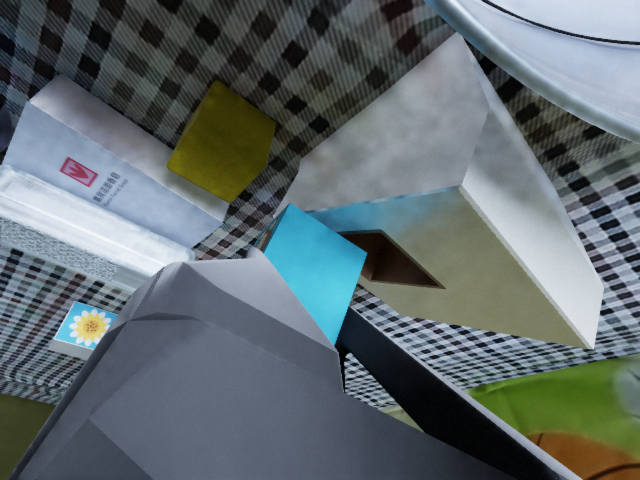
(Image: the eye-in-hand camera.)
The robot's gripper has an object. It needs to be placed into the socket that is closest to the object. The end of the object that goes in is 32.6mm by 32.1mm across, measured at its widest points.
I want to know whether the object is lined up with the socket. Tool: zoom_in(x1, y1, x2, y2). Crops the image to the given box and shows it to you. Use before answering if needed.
zoom_in(110, 40, 470, 400)
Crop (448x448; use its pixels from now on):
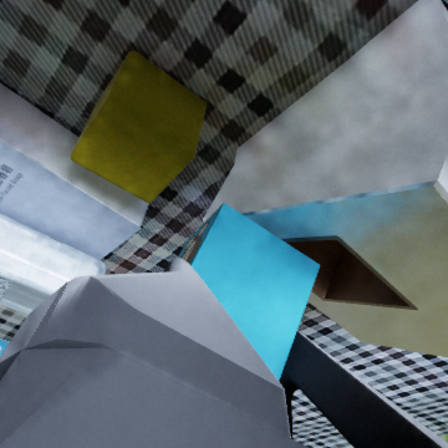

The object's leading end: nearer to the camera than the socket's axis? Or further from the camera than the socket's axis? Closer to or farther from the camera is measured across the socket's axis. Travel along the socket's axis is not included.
nearer

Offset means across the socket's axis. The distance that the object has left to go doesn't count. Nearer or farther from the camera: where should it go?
farther

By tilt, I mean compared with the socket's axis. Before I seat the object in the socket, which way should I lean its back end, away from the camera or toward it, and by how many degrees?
Away from the camera, by 9 degrees.

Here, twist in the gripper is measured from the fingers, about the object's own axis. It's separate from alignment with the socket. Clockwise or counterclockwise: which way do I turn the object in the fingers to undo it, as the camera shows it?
clockwise

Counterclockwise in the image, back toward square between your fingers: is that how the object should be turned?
No

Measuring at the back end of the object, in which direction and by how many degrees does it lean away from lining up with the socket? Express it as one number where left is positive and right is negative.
-2°

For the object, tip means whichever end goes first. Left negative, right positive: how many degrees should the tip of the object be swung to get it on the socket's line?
2°

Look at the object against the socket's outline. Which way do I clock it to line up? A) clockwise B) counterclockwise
A

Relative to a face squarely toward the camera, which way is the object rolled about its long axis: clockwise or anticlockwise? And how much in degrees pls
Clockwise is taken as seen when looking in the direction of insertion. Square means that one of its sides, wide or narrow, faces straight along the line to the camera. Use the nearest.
clockwise, 14°

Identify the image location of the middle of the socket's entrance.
[329, 274]

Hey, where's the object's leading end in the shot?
[249, 251]

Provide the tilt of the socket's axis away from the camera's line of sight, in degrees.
69°

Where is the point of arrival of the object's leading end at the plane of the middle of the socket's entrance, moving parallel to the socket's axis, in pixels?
[256, 236]
